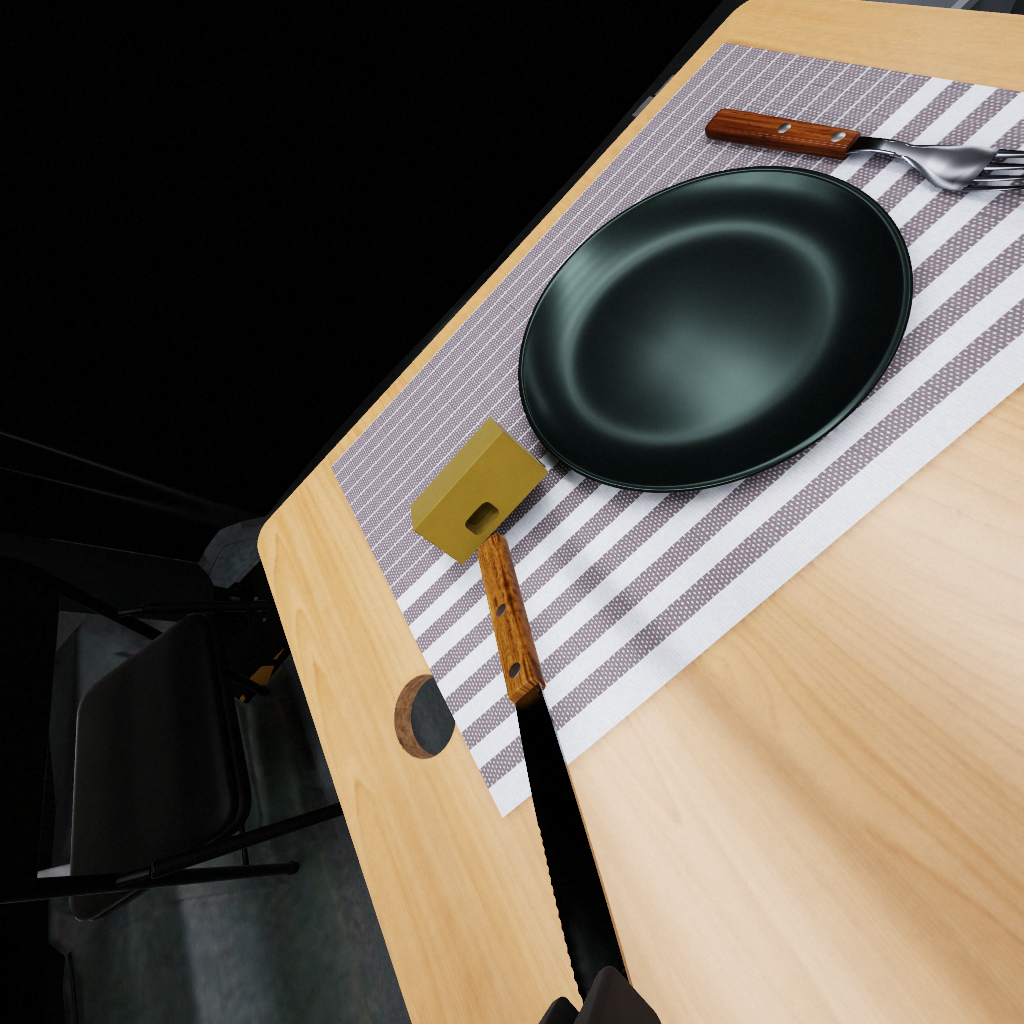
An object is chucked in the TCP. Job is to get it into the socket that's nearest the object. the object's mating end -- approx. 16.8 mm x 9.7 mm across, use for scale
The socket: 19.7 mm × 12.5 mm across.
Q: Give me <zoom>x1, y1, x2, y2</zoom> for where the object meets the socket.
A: <zoom>420, 470, 570, 620</zoom>
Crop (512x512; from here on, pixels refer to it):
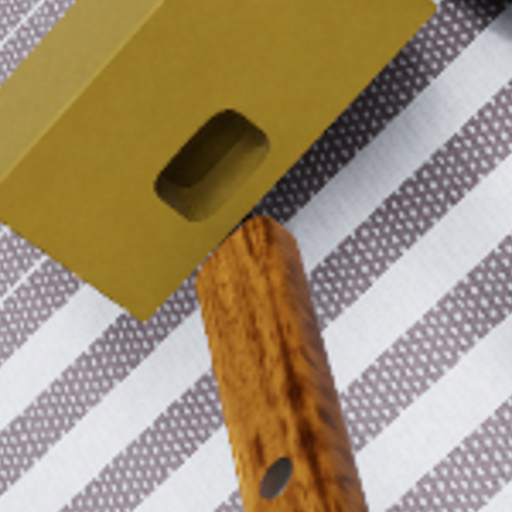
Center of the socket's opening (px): (212, 166)
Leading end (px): (242, 251)
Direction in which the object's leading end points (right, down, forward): [-0.18, -0.49, 0.86]
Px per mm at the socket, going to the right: 6.1
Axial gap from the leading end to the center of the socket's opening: 18.6 mm
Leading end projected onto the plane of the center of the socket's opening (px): (222, 201)

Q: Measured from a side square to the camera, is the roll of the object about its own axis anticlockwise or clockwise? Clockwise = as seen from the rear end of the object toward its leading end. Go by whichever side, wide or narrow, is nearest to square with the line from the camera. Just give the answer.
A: Anticlockwise

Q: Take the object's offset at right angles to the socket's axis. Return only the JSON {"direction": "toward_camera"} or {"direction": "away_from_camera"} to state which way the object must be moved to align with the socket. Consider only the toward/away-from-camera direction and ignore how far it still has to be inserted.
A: {"direction": "toward_camera"}

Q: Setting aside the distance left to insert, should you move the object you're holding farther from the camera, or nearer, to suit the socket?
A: Nearer

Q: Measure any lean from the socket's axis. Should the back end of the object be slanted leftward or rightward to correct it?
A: It should be slanted rightward.

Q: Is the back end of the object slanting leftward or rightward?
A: It slants leftward.

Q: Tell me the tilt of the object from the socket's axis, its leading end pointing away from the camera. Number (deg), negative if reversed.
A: -5
